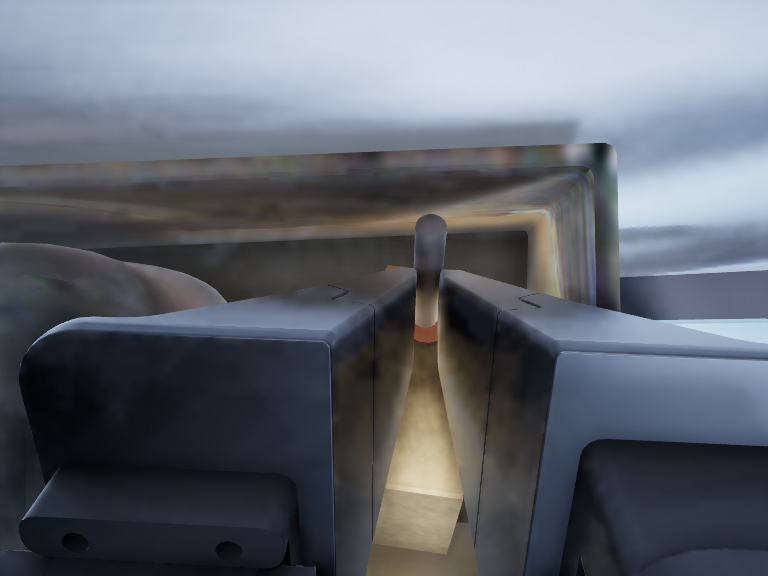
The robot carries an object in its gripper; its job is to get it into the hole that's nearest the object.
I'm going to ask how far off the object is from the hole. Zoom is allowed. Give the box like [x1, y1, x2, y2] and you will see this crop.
[350, 220, 540, 410]
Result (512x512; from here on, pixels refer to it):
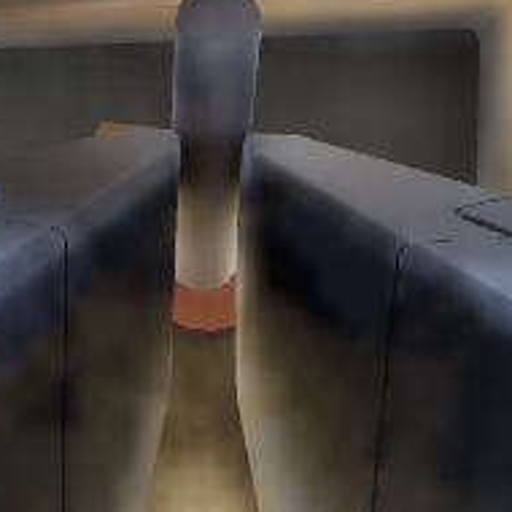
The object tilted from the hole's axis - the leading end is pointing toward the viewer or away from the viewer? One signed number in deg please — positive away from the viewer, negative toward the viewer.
3
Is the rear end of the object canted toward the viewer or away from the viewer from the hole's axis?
Toward
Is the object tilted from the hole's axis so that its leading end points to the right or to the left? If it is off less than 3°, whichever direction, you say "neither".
neither
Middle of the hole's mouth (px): (206, 270)
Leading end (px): (202, 262)
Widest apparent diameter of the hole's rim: 137 px
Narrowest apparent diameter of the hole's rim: 115 px
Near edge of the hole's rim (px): (200, 330)
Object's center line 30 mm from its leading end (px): (217, 39)
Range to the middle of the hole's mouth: 15.1 cm
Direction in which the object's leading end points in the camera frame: [0.02, 0.52, 0.85]
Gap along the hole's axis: 2.1 mm
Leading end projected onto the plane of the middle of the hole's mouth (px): (200, 276)
